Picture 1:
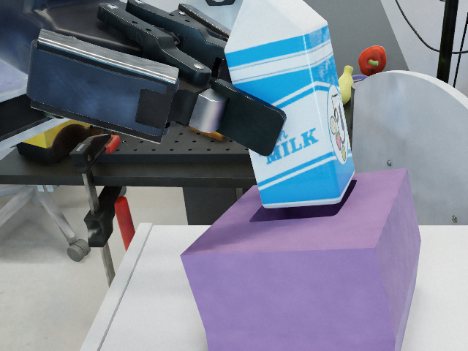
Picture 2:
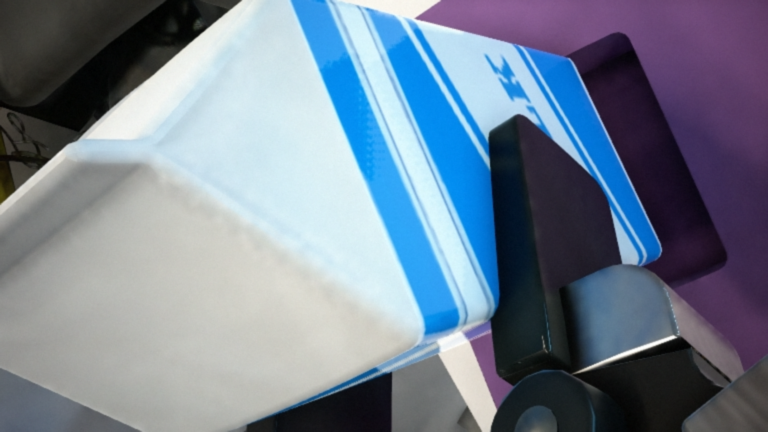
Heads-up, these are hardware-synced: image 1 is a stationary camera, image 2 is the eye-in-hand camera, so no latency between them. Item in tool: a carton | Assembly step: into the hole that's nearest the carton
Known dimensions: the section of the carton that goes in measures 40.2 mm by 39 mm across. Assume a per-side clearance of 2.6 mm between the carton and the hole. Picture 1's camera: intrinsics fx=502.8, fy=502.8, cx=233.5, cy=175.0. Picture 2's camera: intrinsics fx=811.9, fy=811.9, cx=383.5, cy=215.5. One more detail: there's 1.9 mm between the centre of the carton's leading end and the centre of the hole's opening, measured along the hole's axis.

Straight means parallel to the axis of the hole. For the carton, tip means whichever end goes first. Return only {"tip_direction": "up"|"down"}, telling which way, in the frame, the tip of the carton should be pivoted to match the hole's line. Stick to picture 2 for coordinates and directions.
{"tip_direction": "up"}
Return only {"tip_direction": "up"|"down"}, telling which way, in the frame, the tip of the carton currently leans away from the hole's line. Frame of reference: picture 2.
{"tip_direction": "down"}
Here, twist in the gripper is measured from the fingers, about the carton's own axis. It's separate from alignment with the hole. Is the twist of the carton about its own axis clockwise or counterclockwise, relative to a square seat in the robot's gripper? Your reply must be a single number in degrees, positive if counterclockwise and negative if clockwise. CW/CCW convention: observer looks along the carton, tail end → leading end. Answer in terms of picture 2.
-1
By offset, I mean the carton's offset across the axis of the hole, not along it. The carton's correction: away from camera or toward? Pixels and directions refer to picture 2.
Toward the camera.
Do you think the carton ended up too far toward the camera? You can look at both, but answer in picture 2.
No
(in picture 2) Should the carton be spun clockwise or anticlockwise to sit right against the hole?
clockwise
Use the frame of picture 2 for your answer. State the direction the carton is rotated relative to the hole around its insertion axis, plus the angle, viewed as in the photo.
counterclockwise, 2°
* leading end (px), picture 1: (310, 191)
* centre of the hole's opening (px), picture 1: (304, 199)
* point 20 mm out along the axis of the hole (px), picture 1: (295, 162)
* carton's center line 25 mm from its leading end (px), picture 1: (300, 144)
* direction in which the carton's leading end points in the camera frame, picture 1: [0.24, 0.93, 0.29]
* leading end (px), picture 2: (528, 198)
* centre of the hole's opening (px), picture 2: (563, 194)
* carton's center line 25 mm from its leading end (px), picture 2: (462, 205)
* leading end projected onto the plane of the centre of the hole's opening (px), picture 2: (533, 197)
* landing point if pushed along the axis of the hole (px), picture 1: (311, 195)
